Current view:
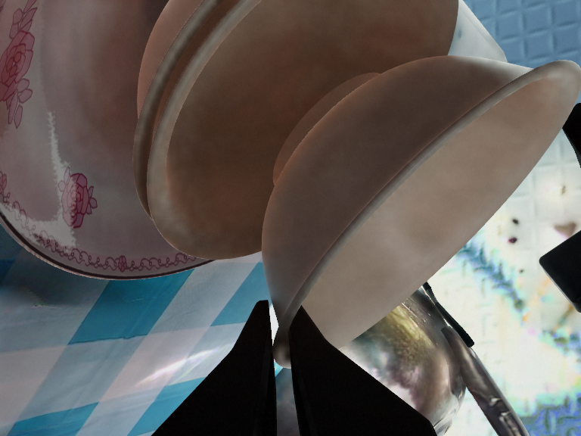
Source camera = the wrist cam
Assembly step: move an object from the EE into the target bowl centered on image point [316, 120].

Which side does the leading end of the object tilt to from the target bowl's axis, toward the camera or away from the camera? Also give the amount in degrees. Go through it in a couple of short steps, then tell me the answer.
If it were straight, the object would be seen about 62° from end-on
It's seen about 66° from end-on
Its back end leans 66 - 62 = 4° away from the camera, so its leading end points toward the camera
So: Toward, 4°
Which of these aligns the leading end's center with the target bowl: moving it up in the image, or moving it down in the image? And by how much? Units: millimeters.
Up, 0.5 mm
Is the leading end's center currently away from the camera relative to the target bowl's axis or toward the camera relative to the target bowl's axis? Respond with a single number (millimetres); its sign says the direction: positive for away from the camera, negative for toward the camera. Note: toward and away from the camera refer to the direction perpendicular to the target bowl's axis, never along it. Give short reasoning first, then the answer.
Leading end at [332, 136], target bowl at [316, 120]
Gap along the axis ≈ 2.1 mm
Pushed straight in, it lands at [328, 132]
Its miss has a component of 17.3 px away from the camera
Scale that way ≈ 1.62 px/mm
Offset = 17.3 / 1.62 = 10.7 mm
So: 10.7
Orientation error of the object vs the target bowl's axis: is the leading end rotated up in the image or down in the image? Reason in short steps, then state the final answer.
Leading end at [332, 136]
30 mm back along its center line: [400, 201]
If it were straight, that would be at [400, 197]
The difference has a component of 3.4 px down in the image
At about 3.45 px/mm, that's 3.4 / 3.45 = 1.0 mm
Its back end leans asin(1.0 / 30) = 2° that way, so its leading end points up in the image
So: Up
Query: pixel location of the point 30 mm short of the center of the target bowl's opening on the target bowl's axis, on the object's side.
[386, 182]
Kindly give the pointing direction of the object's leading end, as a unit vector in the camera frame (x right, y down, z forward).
[-0.63, -0.68, 0.37]
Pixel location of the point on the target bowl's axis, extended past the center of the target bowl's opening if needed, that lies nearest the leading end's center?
[321, 124]
